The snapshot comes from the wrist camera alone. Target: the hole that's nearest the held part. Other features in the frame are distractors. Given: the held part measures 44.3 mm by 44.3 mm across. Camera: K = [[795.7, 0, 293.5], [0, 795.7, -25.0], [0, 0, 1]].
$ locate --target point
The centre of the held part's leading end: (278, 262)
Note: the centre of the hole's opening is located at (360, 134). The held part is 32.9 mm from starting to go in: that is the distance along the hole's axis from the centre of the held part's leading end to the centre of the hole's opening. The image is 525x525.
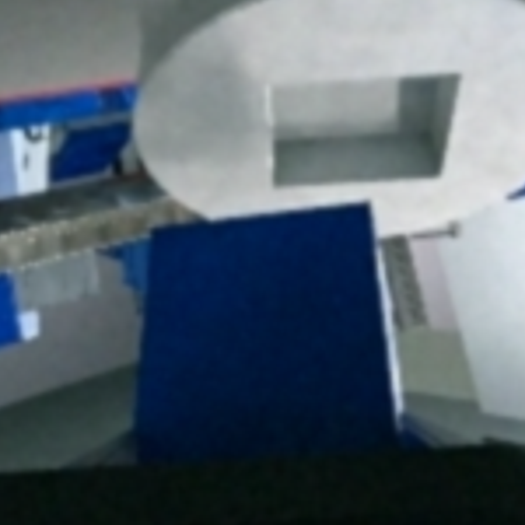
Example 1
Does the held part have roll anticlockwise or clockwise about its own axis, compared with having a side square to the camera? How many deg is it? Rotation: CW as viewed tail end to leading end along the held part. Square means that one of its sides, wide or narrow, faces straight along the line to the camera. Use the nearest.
anticlockwise, 9 deg
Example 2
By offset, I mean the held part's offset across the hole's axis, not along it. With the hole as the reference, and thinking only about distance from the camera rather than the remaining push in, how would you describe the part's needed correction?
Further from the camera
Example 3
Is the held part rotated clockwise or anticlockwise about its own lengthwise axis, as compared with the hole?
anticlockwise
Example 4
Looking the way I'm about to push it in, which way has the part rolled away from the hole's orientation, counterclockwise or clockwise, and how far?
Counterclockwise, 8°.
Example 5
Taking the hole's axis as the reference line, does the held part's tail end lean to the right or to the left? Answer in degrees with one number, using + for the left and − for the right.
1
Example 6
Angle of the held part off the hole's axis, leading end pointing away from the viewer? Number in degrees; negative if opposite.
-1
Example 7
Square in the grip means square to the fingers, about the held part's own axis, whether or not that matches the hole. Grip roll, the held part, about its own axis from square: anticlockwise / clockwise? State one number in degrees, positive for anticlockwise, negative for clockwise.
10
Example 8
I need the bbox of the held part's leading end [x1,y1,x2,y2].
[149, 199, 388, 313]
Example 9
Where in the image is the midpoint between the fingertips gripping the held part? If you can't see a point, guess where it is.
(265, 442)
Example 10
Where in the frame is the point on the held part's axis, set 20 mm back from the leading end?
(281, 359)
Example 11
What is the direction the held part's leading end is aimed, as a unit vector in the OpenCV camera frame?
[-0.04, -0.71, 0.70]
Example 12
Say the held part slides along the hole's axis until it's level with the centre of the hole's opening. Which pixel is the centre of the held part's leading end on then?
(272, 133)
